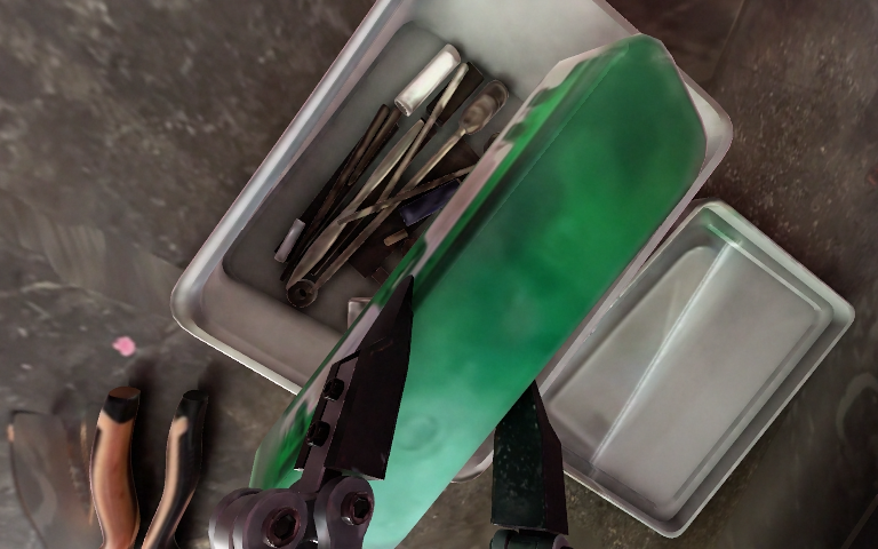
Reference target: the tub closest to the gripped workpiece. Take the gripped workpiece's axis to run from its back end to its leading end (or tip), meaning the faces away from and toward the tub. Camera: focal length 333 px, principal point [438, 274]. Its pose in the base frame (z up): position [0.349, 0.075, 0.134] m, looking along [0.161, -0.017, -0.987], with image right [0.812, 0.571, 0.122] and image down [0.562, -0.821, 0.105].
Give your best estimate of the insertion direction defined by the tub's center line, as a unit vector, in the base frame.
[0.00, 0.00, -1.00]
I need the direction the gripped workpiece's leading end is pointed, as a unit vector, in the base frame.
[-0.31, 0.08, -0.95]
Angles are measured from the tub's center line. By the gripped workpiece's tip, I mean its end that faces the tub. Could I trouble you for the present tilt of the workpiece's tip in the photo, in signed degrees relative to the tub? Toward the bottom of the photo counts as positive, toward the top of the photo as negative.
-14°
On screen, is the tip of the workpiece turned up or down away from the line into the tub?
up
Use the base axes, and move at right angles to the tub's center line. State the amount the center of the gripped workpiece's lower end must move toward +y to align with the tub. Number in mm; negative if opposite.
39
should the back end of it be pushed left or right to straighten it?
left
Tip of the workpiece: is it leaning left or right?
Left.
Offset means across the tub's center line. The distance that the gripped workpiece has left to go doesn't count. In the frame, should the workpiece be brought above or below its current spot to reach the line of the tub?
Above
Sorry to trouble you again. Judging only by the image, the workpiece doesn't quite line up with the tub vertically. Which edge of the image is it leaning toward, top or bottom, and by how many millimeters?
Bottom, 38 mm
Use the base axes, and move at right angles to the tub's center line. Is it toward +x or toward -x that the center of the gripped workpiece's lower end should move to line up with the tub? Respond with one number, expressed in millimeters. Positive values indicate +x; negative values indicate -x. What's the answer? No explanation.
-10
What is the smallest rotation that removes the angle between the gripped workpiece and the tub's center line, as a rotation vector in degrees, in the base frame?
[-5, -18, 0]
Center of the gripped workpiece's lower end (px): [448, 299]
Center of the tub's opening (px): [466, 214]
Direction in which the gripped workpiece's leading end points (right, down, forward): [-0.32, -0.34, 0.89]
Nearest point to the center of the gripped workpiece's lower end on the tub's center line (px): [481, 209]
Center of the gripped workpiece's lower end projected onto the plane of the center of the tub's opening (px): [439, 288]
